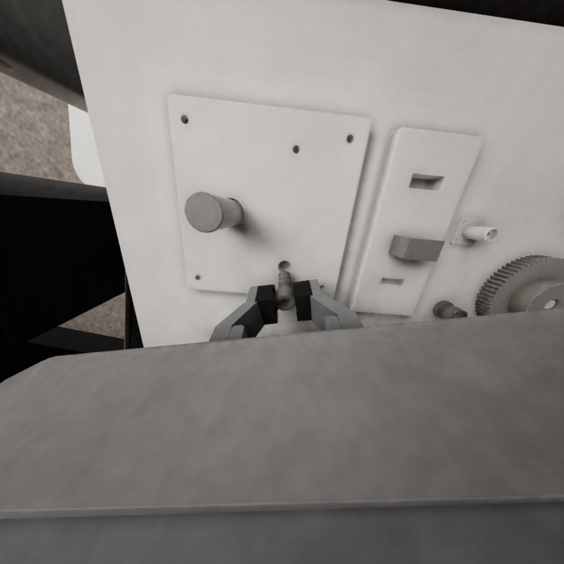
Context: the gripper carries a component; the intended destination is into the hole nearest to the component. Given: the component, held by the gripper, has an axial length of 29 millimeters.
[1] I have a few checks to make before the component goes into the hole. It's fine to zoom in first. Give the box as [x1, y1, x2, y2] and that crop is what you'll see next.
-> [230, 240, 330, 340]
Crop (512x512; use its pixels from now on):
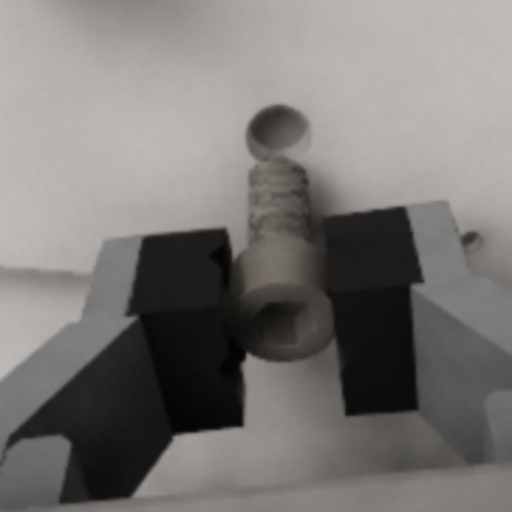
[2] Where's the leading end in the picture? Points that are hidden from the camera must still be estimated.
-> (278, 179)
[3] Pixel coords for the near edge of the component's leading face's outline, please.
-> (276, 154)
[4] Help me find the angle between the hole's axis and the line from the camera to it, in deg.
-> 16°
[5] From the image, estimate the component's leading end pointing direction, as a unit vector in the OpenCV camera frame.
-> [-0.01, -0.60, 0.80]
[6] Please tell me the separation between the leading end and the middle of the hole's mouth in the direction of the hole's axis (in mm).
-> 2.5 mm
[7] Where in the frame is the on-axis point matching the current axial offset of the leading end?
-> (279, 143)
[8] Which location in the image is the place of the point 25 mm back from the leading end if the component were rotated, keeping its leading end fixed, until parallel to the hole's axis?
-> (282, 252)
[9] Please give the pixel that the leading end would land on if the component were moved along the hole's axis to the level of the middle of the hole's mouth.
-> (277, 173)
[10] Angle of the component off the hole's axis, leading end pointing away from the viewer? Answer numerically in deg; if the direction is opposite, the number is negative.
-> -16
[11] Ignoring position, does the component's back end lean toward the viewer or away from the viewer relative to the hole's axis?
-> Away
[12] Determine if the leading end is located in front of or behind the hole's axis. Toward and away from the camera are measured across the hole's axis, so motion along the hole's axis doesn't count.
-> Behind
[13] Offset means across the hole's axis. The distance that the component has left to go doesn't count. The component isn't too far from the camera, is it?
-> Yes, it is.
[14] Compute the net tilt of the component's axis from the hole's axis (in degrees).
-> 16°
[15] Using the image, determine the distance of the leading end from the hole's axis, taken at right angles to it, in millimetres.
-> 5.2 mm
